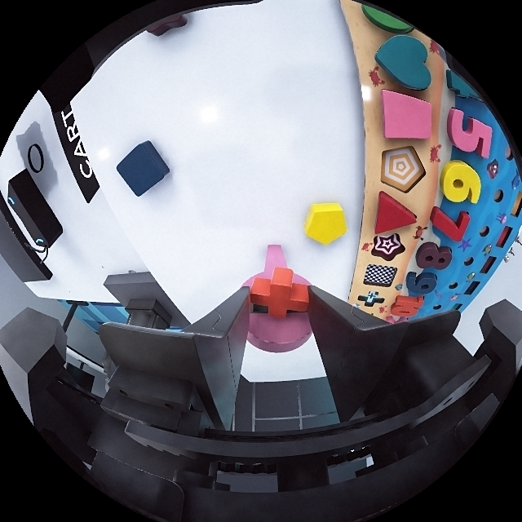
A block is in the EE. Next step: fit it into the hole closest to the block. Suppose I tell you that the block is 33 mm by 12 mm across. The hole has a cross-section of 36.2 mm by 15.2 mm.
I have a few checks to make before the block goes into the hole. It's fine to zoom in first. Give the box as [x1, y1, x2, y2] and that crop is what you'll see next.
[200, 250, 320, 370]
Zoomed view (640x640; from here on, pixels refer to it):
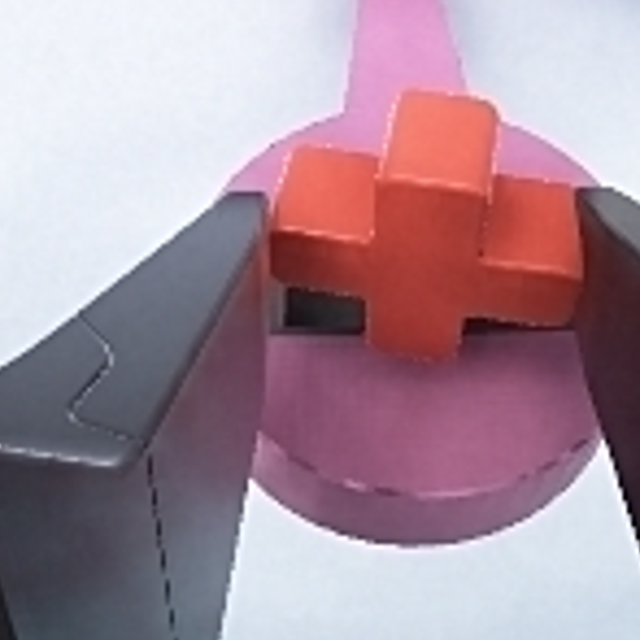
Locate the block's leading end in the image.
(416, 315)
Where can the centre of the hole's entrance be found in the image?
(422, 275)
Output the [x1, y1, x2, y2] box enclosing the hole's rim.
[279, 225, 568, 327]
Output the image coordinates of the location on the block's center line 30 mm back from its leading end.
(439, 155)
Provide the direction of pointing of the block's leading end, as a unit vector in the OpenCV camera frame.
[-0.01, 0.71, 0.70]
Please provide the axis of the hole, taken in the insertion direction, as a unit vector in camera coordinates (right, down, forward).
[0.00, 0.71, 0.70]
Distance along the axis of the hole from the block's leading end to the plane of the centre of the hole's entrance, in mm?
4.4 mm
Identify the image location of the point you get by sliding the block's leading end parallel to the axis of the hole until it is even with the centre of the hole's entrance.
(413, 334)
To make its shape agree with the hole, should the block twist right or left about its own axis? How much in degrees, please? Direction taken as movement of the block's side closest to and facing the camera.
Right, 12 degrees
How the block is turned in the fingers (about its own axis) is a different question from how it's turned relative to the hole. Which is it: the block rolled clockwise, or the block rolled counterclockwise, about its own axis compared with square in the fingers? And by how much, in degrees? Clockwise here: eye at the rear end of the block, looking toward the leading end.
Clockwise, 12 degrees
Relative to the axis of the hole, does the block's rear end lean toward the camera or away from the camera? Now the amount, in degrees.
0 degrees
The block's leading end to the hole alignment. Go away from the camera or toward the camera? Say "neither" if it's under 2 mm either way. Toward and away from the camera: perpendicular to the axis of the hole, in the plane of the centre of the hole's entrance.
Away
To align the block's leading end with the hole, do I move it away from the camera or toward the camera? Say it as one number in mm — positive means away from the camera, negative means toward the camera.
8.8
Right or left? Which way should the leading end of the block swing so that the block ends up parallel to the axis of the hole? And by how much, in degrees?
0 degrees
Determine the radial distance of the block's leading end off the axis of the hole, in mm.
8.8 mm
